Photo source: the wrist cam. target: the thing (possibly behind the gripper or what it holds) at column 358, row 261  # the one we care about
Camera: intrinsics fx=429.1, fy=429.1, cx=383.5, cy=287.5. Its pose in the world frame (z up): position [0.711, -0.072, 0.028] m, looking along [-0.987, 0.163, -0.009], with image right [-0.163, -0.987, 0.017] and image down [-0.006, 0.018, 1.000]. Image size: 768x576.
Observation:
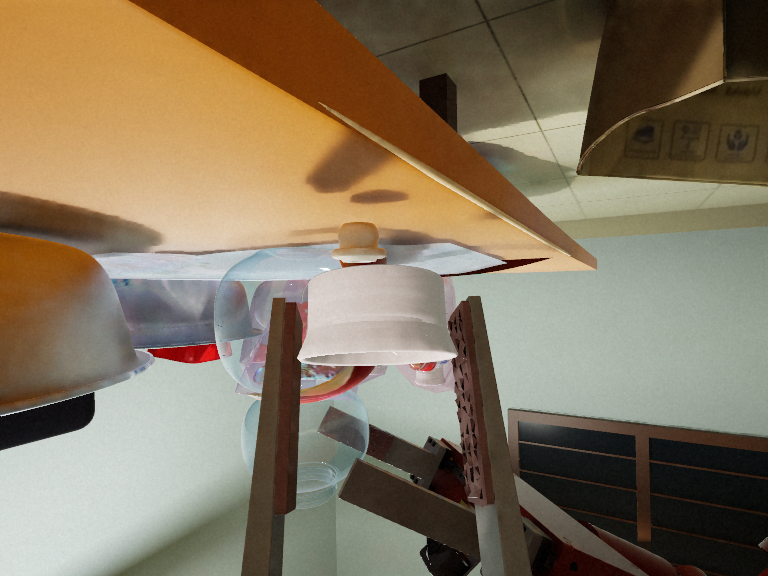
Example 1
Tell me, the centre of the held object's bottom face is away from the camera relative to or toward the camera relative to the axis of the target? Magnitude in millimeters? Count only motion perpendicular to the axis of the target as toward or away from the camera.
Hard to tell from this view: somewhere between 8.0 mm toward and 11.0 mm away. I'd look again from closer, or from another side.
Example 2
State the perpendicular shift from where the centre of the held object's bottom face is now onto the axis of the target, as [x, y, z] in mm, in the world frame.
[-0.7, 5.5, 0.0]
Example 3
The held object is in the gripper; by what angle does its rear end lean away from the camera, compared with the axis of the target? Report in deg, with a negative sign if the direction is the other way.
-13.8
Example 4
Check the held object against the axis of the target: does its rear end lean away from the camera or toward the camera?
Toward
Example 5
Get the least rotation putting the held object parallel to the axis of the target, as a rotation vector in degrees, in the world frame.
[-3, -13, 0]
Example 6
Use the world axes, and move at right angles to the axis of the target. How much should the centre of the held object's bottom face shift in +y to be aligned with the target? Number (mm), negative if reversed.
5.5
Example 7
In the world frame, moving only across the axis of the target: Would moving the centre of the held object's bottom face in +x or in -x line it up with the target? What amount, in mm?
-x, 0.7 mm
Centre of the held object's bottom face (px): (376, 284)
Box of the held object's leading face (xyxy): [308, 264, 443, 299]
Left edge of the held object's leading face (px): (308, 285)
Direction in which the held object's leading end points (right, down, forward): [-0.03, -0.97, 0.25]
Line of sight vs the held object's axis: 75.2 deg
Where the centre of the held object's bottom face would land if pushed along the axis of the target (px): (375, 261)
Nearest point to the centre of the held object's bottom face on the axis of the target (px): (359, 284)
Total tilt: 13.8 deg
